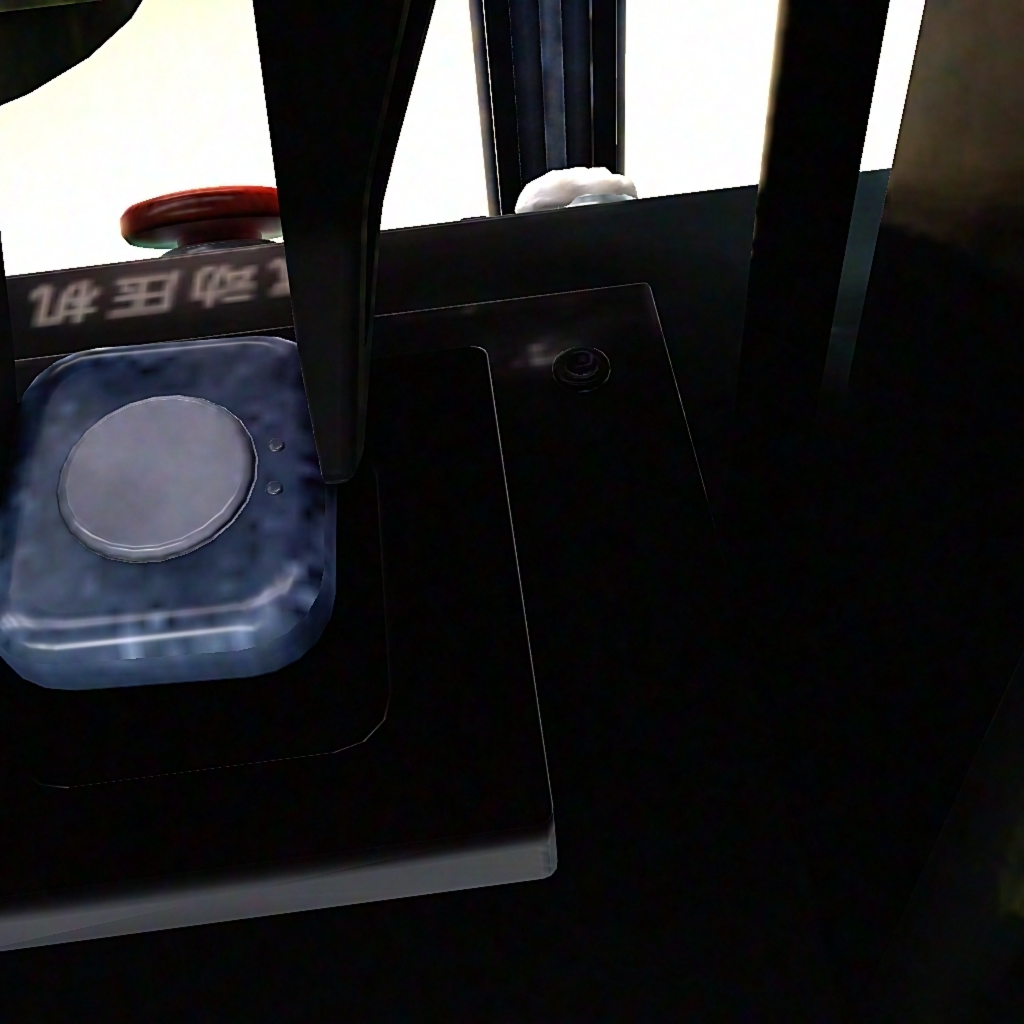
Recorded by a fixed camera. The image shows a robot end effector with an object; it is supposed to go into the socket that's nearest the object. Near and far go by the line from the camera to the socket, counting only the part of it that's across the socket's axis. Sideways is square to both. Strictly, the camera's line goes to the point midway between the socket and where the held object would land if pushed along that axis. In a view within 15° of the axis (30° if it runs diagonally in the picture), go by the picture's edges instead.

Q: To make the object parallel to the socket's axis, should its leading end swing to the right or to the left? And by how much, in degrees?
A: left, 2°

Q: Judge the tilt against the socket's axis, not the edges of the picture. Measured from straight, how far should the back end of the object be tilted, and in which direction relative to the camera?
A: 6°, away from the camera

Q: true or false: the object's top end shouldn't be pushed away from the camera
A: false

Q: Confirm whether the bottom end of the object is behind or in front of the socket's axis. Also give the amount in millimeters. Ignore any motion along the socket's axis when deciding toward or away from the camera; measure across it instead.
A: behind, 2.3 mm

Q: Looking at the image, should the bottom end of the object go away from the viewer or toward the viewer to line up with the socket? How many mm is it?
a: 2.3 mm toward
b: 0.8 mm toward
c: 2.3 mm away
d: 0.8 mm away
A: a

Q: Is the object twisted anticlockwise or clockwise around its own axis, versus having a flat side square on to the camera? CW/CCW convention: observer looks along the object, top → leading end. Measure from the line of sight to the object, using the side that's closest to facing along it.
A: clockwise
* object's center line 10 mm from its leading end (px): [158, 477]
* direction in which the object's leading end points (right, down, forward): [0.05, 0.53, 0.85]
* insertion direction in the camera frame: [0.06, 0.62, 0.78]
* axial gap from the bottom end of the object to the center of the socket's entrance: 10.5 mm
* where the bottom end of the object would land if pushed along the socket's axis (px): [202, 573]
